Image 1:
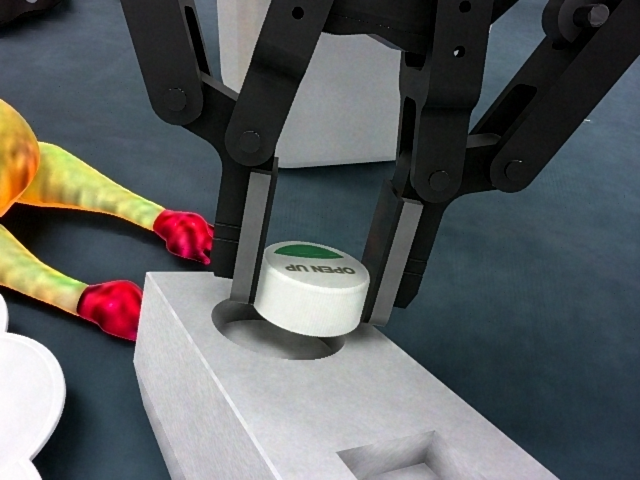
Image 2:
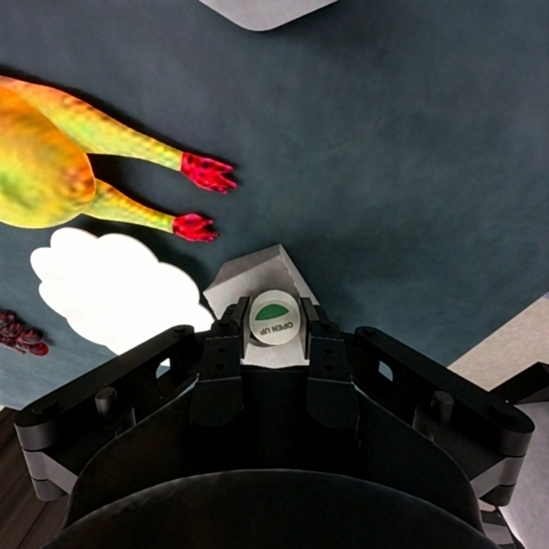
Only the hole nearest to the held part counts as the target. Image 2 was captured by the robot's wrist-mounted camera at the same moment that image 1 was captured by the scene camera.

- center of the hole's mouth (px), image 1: (279, 324)
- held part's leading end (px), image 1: (306, 306)
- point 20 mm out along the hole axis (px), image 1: (294, 256)
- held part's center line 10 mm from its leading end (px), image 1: (313, 275)
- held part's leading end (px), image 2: (274, 312)
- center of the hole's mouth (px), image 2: (264, 322)
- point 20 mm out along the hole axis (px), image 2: (262, 334)
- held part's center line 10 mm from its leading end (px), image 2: (274, 319)
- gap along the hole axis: 3 mm
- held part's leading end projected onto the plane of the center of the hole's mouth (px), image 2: (274, 311)
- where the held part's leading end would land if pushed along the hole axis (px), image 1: (303, 316)

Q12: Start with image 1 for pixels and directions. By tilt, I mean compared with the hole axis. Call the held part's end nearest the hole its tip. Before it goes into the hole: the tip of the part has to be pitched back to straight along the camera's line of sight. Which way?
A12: Toward the lens

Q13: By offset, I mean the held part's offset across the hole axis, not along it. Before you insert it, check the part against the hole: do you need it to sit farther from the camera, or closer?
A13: Closer

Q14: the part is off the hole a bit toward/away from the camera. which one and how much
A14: away, 8 mm

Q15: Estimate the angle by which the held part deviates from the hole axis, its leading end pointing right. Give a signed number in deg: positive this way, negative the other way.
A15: 0
